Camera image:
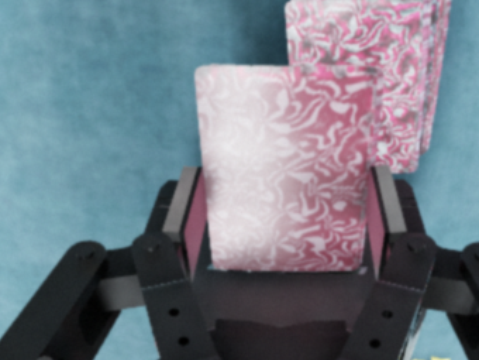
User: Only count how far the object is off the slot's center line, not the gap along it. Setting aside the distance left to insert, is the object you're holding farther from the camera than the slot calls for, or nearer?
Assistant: Nearer

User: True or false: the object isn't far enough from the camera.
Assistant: True

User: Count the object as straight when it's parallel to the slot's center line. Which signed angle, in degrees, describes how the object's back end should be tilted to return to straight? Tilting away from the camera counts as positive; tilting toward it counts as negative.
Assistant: -2°

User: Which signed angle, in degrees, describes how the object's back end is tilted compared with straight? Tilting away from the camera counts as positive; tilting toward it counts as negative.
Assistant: +2°

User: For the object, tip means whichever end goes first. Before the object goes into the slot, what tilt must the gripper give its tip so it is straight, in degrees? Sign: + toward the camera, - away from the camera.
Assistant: -2°
